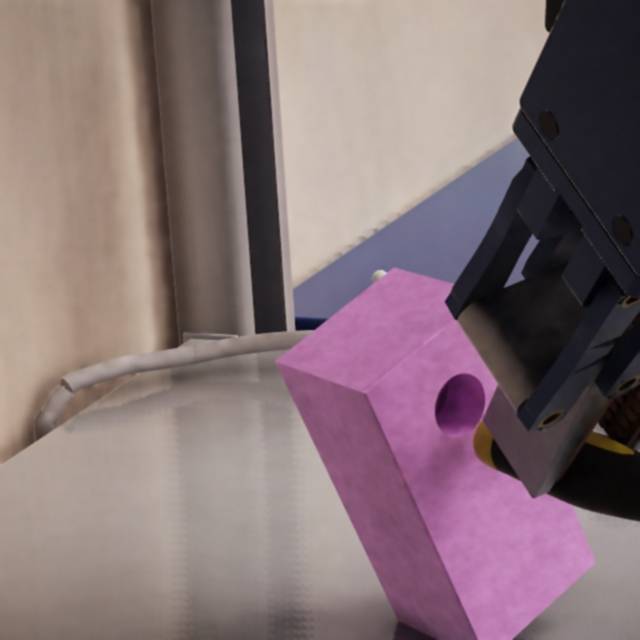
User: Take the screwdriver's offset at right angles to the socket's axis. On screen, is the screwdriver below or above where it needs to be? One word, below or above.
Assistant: below
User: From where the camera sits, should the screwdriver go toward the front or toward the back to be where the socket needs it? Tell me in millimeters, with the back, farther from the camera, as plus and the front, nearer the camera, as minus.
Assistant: -5.8 mm
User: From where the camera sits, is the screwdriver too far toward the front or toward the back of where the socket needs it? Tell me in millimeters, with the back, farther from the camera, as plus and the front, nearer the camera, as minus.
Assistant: +5.8 mm
